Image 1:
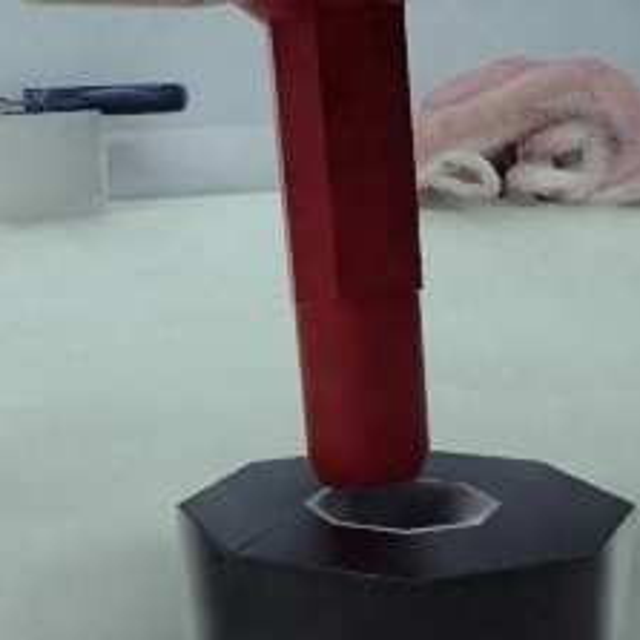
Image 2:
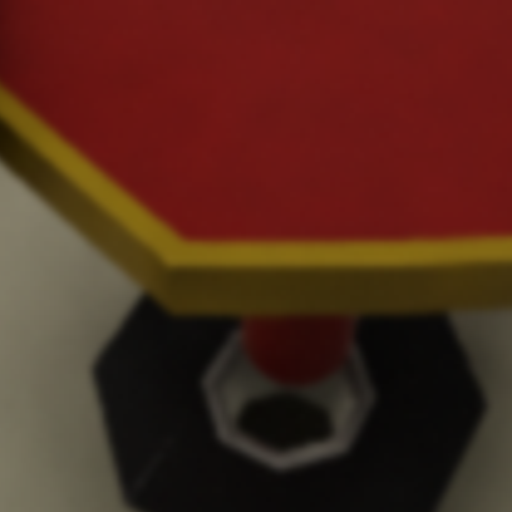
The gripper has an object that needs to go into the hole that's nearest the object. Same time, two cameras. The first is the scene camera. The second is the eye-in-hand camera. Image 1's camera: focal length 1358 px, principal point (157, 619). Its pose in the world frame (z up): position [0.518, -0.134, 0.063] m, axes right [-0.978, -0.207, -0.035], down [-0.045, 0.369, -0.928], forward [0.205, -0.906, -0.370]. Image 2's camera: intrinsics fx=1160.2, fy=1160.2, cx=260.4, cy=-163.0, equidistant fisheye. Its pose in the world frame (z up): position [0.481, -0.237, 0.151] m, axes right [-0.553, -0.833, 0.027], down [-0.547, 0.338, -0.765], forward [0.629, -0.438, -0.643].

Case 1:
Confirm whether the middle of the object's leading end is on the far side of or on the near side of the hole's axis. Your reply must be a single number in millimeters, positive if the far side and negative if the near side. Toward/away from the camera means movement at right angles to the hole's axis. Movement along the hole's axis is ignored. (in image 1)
3.3
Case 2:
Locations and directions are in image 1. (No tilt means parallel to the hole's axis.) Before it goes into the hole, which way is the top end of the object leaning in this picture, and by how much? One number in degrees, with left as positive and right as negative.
6°
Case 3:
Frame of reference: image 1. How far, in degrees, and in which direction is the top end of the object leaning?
6° to the left
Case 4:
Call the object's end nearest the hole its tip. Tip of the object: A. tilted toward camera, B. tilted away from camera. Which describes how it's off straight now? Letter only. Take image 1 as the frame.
A
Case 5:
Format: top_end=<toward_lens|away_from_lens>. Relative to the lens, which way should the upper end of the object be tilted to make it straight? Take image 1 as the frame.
top_end=toward_lens
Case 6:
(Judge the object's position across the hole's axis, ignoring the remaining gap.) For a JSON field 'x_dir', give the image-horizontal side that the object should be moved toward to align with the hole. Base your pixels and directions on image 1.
right
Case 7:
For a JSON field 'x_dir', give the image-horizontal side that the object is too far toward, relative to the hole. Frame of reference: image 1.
left
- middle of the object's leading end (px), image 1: (370, 479)
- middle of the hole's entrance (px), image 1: (401, 502)
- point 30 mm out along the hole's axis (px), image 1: (410, 205)
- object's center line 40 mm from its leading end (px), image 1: (338, 83)
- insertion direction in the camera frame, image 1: [0.03, 0.93, 0.37]
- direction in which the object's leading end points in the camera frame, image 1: [0.12, 0.96, 0.27]
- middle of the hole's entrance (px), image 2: (289, 389)
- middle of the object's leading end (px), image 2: (295, 350)
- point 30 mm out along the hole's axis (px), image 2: (303, 272)
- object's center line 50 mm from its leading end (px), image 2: (328, 45)
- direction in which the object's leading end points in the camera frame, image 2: [-0.04, 0.85, 0.53]
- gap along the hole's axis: 1.5 mm
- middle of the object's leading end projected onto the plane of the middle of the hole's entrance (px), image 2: (295, 355)
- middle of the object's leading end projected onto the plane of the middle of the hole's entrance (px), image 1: (370, 493)
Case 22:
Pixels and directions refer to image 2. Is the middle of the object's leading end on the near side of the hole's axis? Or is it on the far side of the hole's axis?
far side
